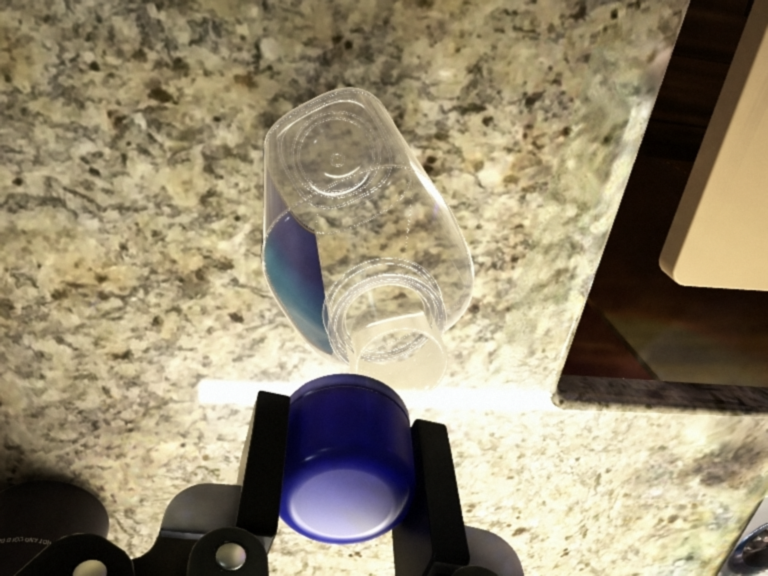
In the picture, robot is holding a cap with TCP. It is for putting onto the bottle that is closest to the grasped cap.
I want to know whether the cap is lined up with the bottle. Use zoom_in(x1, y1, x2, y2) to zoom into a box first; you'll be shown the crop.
zoom_in(130, 156, 550, 576)
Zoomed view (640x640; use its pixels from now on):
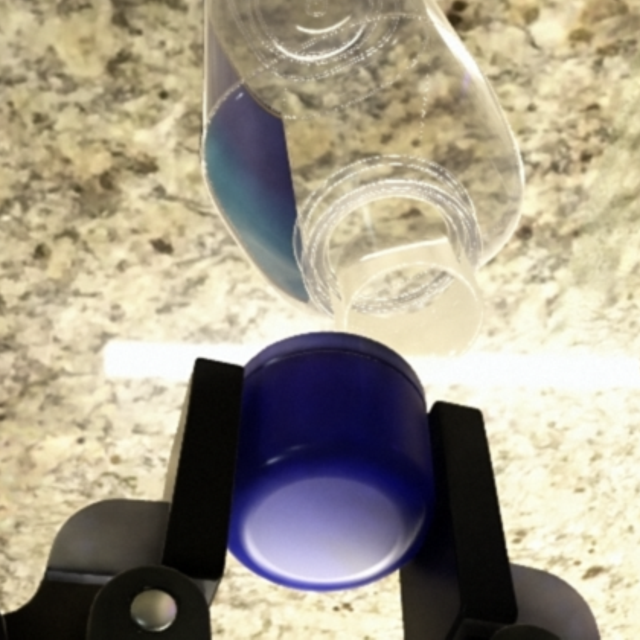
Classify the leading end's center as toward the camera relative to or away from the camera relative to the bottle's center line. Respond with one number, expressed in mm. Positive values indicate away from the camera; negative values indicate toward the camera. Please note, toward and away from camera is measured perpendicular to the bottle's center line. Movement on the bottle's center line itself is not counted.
1.5
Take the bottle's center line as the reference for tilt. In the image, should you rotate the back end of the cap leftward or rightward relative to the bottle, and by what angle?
Rightward, 6°
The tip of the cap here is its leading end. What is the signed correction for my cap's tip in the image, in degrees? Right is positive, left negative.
-6°
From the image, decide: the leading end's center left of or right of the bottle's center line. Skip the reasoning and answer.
left
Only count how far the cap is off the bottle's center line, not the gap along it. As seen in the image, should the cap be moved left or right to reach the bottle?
Right
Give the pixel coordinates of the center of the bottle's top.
(411, 321)
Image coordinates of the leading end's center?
(326, 408)
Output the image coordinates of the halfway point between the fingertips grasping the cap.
(326, 428)
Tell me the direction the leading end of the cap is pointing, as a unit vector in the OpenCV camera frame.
[-0.05, -0.51, 0.86]
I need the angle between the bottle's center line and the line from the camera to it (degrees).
38 degrees
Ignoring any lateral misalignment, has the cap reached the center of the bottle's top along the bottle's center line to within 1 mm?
no
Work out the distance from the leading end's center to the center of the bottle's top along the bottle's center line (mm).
14.5 mm
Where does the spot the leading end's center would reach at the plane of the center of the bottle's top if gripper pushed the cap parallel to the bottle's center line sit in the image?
(317, 350)
